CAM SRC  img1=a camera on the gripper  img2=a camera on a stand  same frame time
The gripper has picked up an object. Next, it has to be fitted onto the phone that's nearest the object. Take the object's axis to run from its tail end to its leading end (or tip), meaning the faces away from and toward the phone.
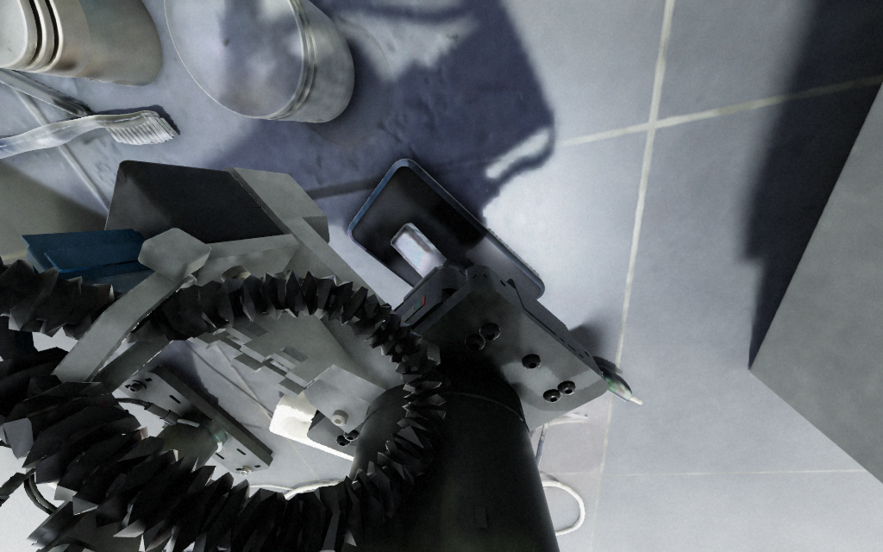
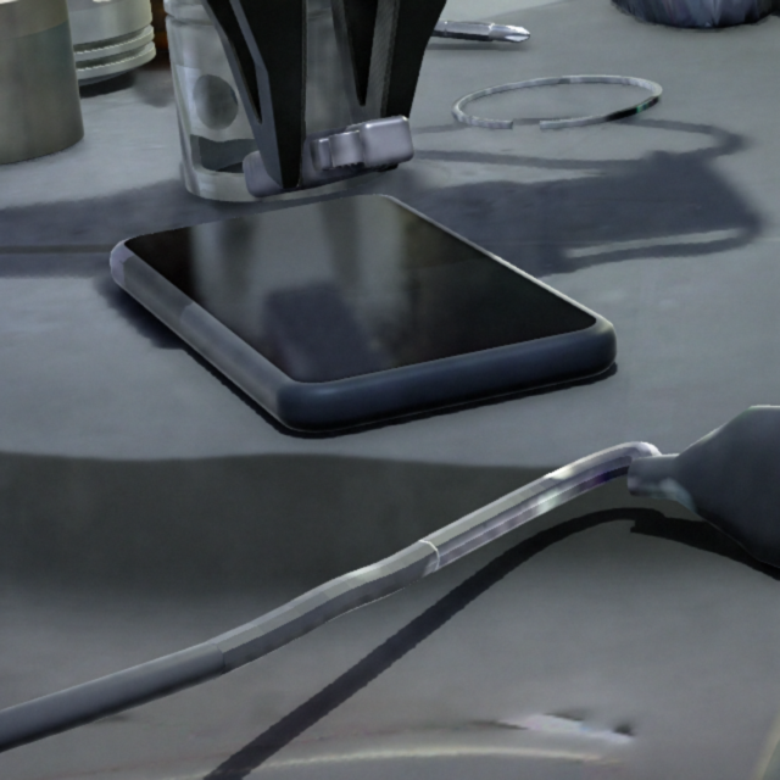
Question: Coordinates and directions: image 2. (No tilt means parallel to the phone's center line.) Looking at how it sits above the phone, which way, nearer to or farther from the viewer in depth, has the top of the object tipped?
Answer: Away from the viewer
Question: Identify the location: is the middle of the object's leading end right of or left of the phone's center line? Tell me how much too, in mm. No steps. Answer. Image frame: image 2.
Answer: 1 mm left
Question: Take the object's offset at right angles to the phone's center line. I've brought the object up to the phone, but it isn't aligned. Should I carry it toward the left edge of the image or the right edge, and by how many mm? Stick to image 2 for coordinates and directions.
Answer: The right edge, 1 mm
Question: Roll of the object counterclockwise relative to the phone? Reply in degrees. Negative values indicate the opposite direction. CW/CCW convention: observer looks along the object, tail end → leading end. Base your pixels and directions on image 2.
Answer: -1
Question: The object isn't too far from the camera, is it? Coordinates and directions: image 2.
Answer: Yes, it is.
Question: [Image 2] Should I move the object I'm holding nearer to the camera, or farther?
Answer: I should move it nearer.
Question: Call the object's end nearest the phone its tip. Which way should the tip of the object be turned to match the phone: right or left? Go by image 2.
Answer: Left
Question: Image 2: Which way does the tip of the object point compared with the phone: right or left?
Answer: Right
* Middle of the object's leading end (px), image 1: [441, 271]
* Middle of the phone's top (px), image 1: [449, 264]
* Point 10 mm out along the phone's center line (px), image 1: [448, 269]
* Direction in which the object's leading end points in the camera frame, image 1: [0.27, -0.29, 0.92]
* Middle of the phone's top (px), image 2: [343, 278]
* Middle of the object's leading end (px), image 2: [328, 181]
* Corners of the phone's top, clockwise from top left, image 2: [103, 239], [383, 187], [625, 324], [292, 393]
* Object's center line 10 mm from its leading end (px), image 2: [320, 138]
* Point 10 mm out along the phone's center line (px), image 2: [338, 237]
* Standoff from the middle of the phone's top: 22 mm
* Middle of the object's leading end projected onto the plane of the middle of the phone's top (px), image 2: [338, 272]
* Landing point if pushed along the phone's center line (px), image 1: [443, 258]
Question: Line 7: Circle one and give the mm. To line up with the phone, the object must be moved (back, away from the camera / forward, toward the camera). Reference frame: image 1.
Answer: Back, away from the camera, 4 mm
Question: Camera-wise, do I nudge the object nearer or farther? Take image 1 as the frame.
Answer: farther
